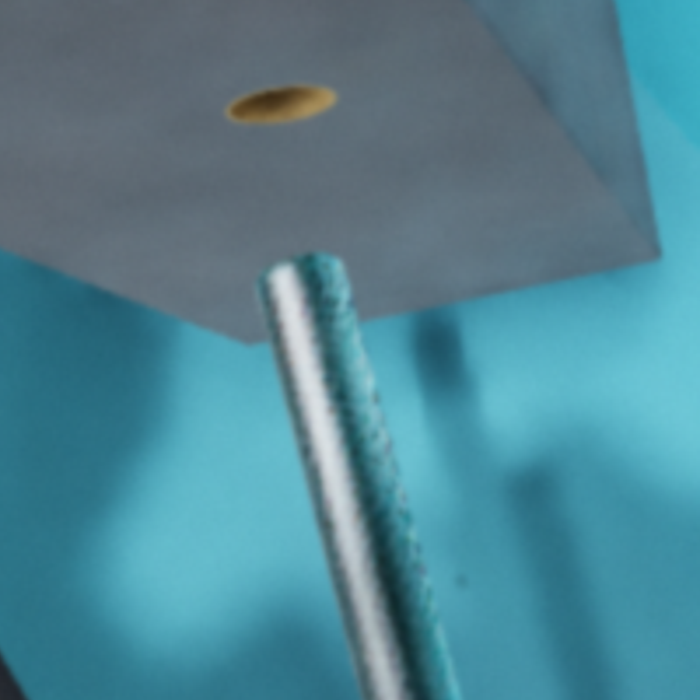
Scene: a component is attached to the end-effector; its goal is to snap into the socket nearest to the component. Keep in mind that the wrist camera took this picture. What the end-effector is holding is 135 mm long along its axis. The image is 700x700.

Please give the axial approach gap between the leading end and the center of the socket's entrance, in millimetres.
10.9

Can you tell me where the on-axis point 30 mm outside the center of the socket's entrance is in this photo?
(353,596)

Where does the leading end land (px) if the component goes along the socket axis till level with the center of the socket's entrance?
(270,88)

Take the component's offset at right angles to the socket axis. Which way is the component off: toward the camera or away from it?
Toward the camera, 3.4 mm.

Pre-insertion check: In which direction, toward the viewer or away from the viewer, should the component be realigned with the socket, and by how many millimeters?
Away from the viewer, 3.4 mm

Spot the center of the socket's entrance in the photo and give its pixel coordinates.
(281,105)

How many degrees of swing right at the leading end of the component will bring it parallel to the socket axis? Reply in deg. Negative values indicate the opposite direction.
6

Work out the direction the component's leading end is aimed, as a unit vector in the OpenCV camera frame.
[-0.26, -0.94, 0.21]

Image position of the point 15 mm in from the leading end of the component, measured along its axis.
(362,515)

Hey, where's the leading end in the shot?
(296,265)

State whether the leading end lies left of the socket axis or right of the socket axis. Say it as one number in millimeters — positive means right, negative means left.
-0.5
